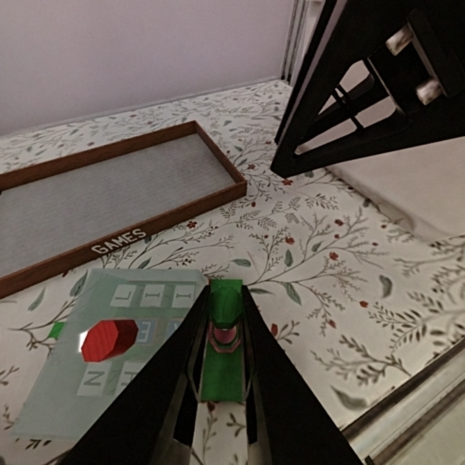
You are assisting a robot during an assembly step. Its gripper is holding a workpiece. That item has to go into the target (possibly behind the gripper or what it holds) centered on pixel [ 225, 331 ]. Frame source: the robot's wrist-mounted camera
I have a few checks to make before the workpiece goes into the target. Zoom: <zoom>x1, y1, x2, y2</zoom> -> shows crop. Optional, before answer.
<zoom>150, 270, 300, 420</zoom>
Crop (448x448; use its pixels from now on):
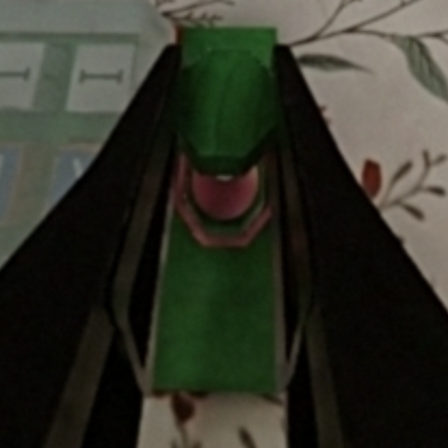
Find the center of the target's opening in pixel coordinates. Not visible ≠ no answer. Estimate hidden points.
x=225, y=181
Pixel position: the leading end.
x=225, y=192
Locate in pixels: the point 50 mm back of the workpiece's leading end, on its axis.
x=225, y=124
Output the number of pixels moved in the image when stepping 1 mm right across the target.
3.1
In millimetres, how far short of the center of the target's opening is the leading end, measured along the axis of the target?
Can't tell exactly when looking along the axis: about 2 to 20 mm. A look from the side would help.
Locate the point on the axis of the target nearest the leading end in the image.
x=224, y=184
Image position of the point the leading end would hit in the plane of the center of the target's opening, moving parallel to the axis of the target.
x=226, y=189
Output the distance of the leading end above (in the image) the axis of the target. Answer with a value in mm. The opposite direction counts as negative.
-1.9
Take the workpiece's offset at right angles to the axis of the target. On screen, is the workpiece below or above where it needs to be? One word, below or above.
below
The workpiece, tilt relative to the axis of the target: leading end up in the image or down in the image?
down
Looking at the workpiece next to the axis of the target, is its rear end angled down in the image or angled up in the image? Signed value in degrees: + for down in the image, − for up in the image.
-20
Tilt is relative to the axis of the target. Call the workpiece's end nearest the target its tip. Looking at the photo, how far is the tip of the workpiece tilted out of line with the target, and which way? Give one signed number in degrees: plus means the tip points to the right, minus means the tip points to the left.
-4°
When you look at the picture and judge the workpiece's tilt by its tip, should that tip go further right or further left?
The tip should go further right.
